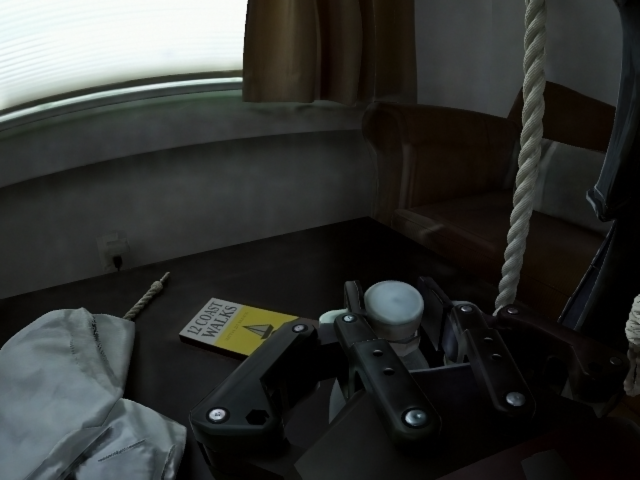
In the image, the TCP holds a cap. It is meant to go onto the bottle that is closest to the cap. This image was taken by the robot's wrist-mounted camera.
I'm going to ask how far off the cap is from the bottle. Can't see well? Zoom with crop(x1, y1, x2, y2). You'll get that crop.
crop(350, 250, 470, 370)
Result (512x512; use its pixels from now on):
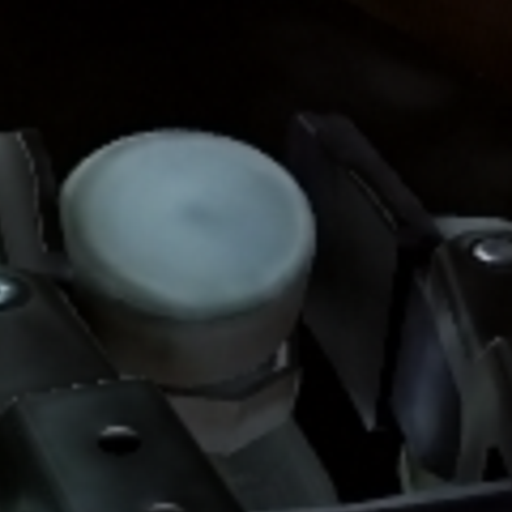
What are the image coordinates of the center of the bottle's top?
[202, 331]
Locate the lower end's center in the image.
[175, 285]
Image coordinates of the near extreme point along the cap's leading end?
[156, 385]
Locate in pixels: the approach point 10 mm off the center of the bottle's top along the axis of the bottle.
[214, 262]
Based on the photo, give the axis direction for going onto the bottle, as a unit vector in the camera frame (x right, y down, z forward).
[-0.01, 0.90, 0.43]
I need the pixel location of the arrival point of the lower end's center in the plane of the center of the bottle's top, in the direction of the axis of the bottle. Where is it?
[171, 308]
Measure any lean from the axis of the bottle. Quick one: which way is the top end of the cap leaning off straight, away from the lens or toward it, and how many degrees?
Toward the lens, 12°
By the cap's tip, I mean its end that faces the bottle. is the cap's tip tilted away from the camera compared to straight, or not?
yes
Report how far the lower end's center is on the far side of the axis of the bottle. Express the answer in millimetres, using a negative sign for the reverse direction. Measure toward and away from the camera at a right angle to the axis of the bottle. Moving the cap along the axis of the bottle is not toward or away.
3
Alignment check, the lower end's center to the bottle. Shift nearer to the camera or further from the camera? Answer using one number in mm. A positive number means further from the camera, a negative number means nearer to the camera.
-3
